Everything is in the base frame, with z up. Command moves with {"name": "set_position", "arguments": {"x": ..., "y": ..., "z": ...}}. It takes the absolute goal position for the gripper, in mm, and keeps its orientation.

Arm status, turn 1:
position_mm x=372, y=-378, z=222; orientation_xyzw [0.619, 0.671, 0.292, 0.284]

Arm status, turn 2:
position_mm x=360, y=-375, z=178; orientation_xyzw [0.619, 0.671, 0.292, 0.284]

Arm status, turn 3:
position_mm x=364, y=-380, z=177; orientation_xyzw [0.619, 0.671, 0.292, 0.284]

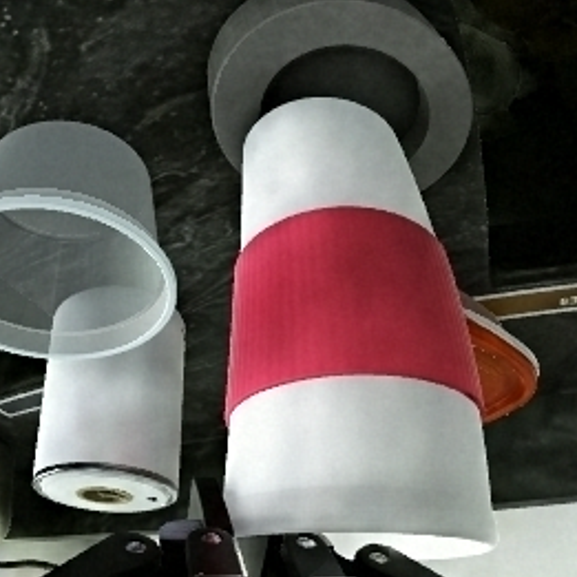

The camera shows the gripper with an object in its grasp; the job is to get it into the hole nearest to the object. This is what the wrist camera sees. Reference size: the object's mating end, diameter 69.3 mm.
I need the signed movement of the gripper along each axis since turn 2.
x=4, y=-5, z=-1

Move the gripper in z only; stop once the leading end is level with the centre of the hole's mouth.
{"name": "set_position", "arguments": {"x": 364, "y": -380, "z": 173}}
